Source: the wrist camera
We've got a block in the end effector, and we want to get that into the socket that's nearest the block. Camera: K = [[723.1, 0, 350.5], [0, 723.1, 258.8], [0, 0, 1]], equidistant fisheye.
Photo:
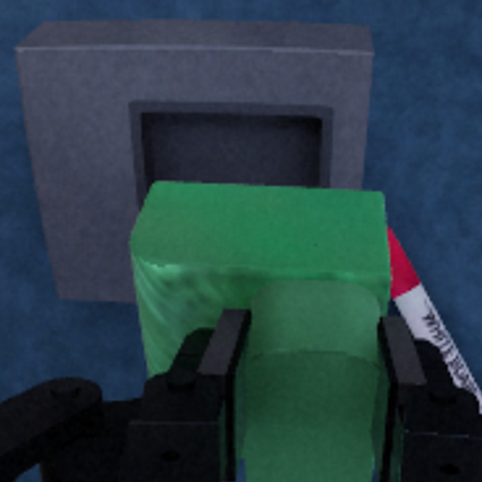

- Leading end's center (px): [266, 284]
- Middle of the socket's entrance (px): [231, 199]
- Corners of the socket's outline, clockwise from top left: [139, 111], [322, 116], [314, 277], [154, 271]
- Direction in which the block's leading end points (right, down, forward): [-0.01, -0.58, 0.81]
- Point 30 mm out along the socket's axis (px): [221, 245]
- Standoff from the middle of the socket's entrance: 64 mm
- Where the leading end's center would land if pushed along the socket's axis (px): [279, 174]
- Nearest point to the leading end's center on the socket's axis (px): [207, 311]

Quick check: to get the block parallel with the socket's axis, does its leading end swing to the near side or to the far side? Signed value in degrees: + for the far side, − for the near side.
0

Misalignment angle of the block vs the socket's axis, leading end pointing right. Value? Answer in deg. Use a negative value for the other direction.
1

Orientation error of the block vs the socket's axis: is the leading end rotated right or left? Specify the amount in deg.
Right, 1°

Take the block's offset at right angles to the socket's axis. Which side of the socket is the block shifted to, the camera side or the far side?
The camera side, 13 mm.

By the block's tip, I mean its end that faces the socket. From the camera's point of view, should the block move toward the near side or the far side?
Toward the far side.

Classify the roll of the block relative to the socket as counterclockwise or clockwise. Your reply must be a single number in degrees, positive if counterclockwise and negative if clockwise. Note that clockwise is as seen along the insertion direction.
0

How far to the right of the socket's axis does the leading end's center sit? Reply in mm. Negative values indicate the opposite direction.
15

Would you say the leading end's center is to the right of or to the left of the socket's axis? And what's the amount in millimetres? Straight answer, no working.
Right, 15 mm

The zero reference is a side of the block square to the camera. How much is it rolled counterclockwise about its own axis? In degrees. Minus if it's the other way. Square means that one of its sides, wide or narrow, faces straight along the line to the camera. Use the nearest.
6
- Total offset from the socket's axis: 20 mm
